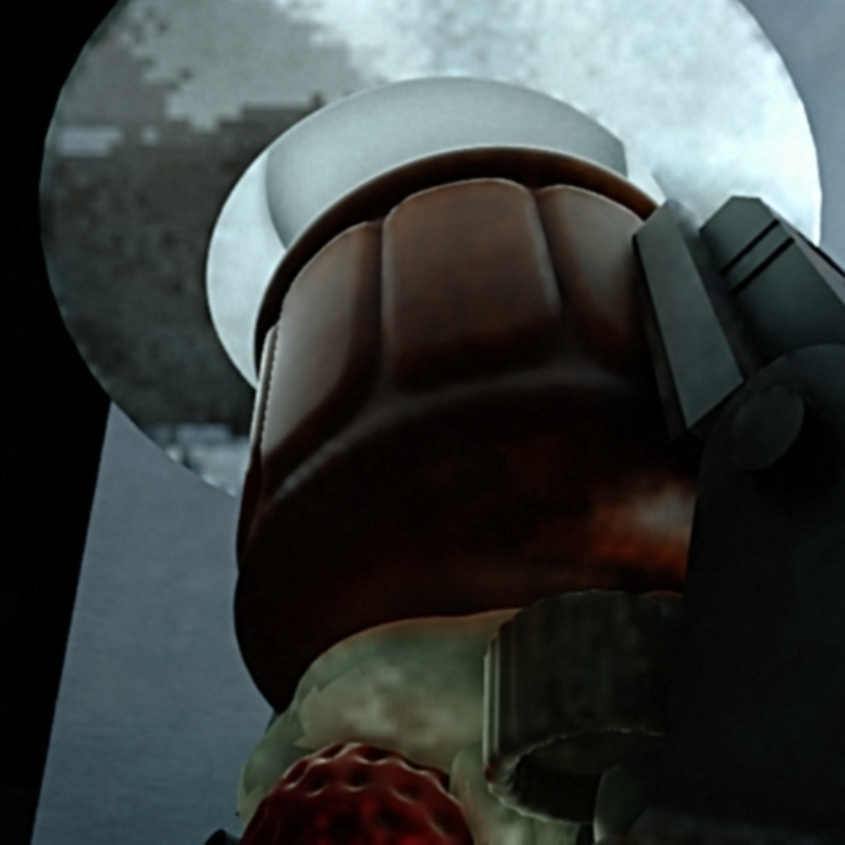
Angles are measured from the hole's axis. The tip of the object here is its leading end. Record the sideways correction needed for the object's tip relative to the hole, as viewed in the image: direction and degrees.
Right, 2°

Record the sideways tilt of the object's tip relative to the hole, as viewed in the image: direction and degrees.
Left, 2°

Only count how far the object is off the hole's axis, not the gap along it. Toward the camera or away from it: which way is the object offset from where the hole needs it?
Away

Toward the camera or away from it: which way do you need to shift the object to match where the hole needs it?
Toward

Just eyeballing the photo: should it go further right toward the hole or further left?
It should go further left.
